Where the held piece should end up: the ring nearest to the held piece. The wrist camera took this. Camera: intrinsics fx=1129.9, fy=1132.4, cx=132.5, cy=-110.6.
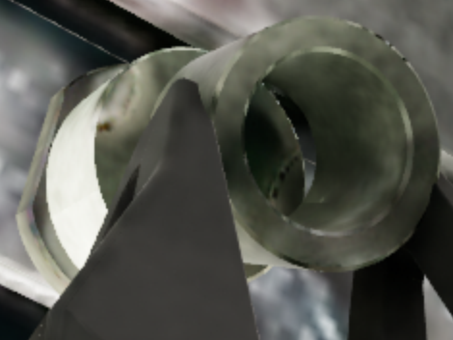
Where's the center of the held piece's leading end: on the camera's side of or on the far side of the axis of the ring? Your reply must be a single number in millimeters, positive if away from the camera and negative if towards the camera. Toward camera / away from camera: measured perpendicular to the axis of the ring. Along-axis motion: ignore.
3.8
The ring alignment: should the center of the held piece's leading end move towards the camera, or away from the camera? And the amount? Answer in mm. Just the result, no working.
Towards, 3.8 mm
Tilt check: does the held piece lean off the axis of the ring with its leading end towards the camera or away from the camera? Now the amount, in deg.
Away, 14.7°
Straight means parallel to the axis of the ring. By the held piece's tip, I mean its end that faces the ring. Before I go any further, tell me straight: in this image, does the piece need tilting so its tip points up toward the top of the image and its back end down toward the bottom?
No
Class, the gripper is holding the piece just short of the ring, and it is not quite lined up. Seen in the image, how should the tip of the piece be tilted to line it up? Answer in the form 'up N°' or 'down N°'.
down 6.2°
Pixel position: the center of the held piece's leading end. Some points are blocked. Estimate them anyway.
[246, 152]
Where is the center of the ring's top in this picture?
[203, 161]
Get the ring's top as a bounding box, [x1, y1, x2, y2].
[91, 46, 307, 289]
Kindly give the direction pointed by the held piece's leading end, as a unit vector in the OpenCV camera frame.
[-0.25, 0.27, 0.93]
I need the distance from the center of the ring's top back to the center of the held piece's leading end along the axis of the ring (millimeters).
6.9 mm
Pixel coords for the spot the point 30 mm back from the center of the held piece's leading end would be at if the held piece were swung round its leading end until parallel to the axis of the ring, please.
[350, 96]
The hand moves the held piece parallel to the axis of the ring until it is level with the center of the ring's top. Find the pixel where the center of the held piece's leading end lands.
[225, 163]
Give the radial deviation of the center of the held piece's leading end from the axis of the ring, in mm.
4.3 mm
